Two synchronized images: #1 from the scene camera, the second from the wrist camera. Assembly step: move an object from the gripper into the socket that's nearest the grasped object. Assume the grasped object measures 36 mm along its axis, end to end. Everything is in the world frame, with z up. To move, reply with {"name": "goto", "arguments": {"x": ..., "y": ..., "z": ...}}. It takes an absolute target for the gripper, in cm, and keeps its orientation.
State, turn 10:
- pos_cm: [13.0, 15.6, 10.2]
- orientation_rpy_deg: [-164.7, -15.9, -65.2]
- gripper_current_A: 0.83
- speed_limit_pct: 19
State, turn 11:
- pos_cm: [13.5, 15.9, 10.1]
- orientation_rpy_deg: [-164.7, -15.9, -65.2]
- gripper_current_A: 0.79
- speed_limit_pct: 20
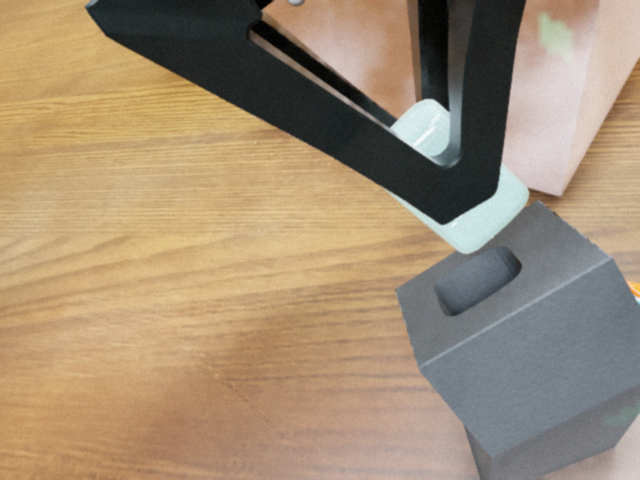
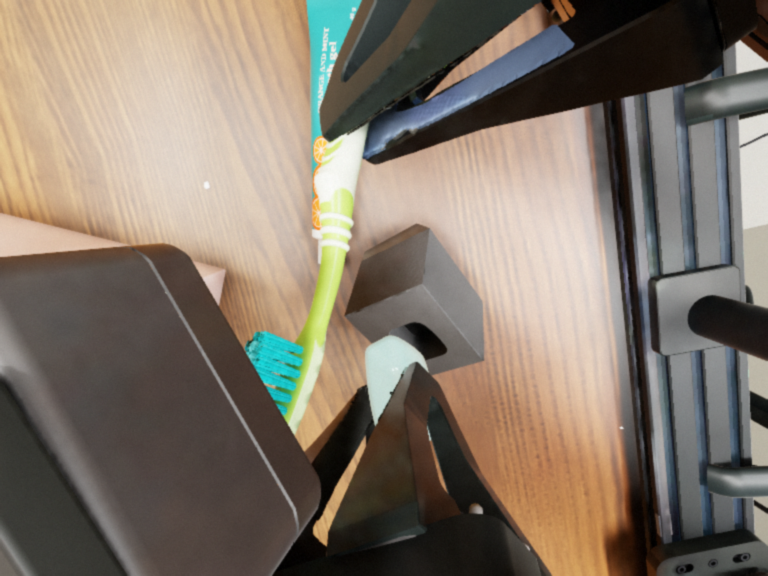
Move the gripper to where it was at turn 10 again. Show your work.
Now at [13.5, 15.9, 10.1]
Move by [-0.5, -0.3, 0.1]
x: 13.5 - 0.5 = 13.0
y: 15.9 - 0.3 = 15.6
z: 10.1 + 0.1 = 10.2
=> {"name": "goto", "arguments": {"x": 13.0, "y": 15.6, "z": 10.2}}
